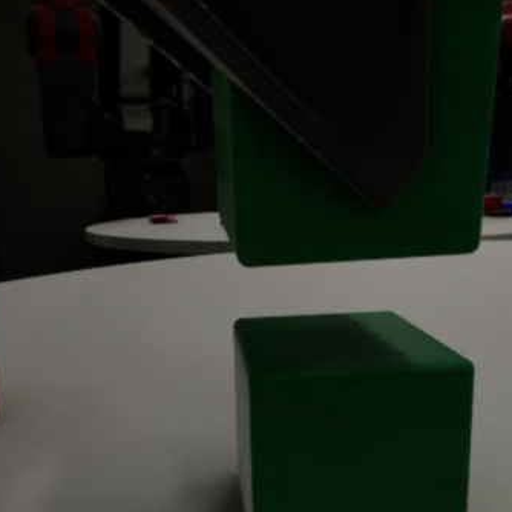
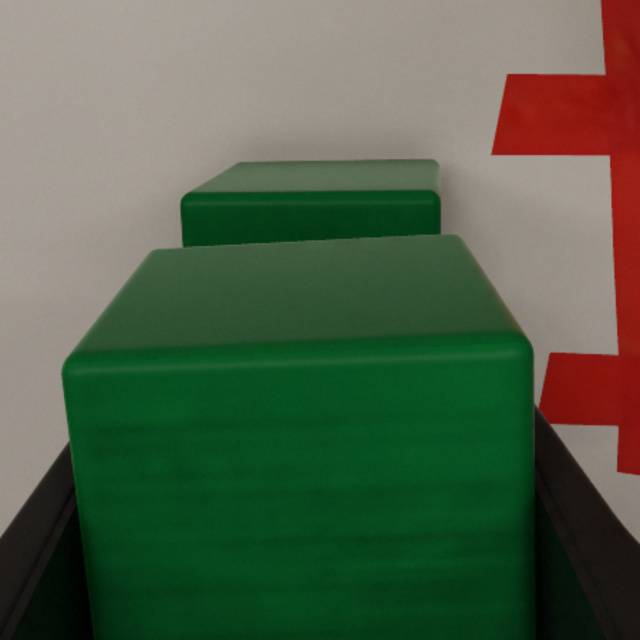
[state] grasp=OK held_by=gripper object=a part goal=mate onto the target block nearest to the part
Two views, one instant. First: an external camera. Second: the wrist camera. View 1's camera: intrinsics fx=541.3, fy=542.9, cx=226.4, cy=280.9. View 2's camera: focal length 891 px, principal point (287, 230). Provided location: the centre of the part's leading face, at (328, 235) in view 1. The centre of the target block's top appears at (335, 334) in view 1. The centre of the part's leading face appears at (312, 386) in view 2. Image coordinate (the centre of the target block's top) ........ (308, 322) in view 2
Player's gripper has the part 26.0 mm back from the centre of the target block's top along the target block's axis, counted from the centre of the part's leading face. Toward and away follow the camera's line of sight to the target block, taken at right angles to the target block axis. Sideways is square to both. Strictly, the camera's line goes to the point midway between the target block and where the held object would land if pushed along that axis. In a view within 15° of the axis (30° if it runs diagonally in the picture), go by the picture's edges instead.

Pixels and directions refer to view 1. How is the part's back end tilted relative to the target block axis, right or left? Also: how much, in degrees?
Right, 1 deg
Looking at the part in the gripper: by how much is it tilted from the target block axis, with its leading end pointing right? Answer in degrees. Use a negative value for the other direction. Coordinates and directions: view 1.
-1
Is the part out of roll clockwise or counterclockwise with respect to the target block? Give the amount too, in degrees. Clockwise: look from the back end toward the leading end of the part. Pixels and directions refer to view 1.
Counterclockwise, 1 deg
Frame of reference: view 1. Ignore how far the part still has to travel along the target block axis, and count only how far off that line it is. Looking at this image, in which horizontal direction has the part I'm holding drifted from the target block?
To the left.
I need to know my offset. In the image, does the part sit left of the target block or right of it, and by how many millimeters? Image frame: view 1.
Left of it, 1.4 mm
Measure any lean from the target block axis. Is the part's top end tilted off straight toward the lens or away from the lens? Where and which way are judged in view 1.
Toward the lens, 8 degrees.
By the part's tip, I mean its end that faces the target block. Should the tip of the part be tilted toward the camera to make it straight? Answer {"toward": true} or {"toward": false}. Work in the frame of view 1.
{"toward": true}
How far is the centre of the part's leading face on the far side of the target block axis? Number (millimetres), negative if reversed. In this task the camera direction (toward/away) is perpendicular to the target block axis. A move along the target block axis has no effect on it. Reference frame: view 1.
-5.0
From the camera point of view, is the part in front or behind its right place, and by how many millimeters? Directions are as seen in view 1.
In front, 5.0 mm
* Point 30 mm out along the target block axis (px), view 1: (334, 217)
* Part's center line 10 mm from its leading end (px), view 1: (329, 194)
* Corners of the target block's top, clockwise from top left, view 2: (177, 197), (437, 194), (439, 446), (192, 436)
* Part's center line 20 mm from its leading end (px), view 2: (310, 441)
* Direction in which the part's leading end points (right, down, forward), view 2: [0.04, -0.21, 0.98]
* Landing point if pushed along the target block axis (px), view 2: (332, 335)
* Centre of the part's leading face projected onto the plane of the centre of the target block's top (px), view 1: (329, 340)
